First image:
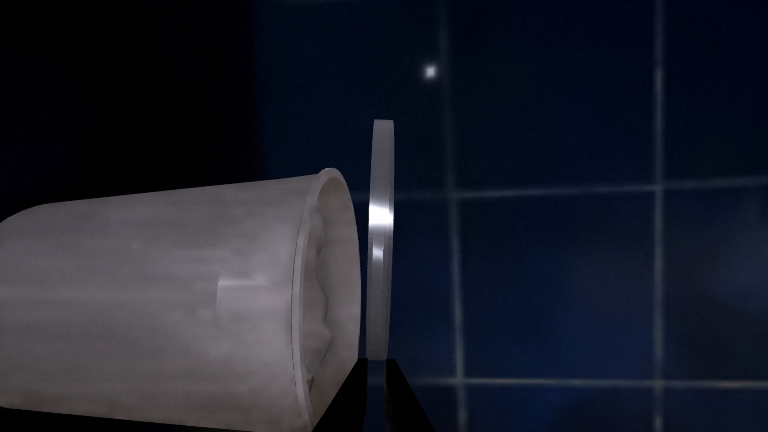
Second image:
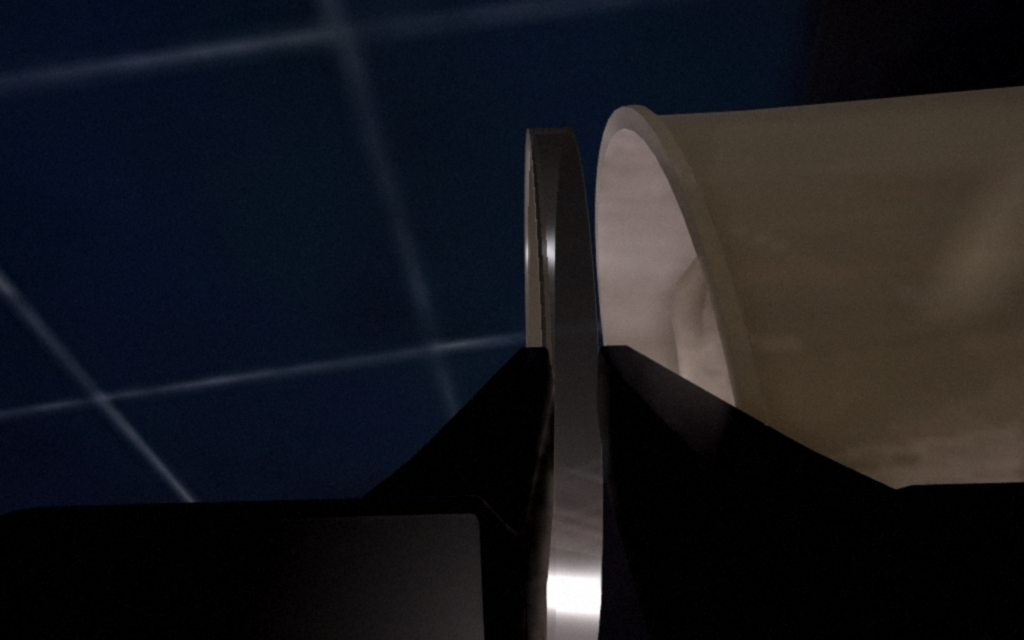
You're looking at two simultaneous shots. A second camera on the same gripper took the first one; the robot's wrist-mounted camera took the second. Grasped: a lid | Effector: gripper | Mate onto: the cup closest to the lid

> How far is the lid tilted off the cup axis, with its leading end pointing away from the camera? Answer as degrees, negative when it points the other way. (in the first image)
-7

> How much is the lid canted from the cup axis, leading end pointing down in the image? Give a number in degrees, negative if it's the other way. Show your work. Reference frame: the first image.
Leading end at [371, 237]
10 mm back along its center line: [391, 238]
If it were straight, that would be at [391, 236]
The difference has a component of 1.0 px down in the image
At about 1.99 px/mm, that's 1.0 / 1.99 = 0.5 mm
Its tail end leans asin(0.5 / 10) = 3° that way, so its leading end points up in the image
Answer: -3

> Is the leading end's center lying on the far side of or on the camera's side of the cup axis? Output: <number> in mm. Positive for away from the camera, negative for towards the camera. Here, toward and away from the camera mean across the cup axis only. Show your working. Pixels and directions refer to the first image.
The first image: leading end at [371, 237], cup at [340, 295]
The second image: leading end at [570, 391], cup at [655, 425]
Let g be the gap along the axis, d the offset away from the first image's camera, and s the offset downward in the first image
s ≈ -26.9 mm
In the first image it looks 15.1 mm out along the axis: 0.98 g + 0.21 d + 0.02 s = 15.1
In the second image it looks -10.2 mm across the axis (down is positive): -0.94 d - 0.34 s = -10.2
Solving: g = 11.5 mm, d = 20.6 mm
Answer: 20.6
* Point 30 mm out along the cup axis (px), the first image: [408, 294]
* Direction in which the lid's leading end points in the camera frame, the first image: [-1.00, -0.03, -0.01]
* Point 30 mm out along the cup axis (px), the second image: [490, 451]
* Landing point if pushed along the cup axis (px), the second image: [621, 384]
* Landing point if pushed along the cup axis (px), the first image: [349, 238]
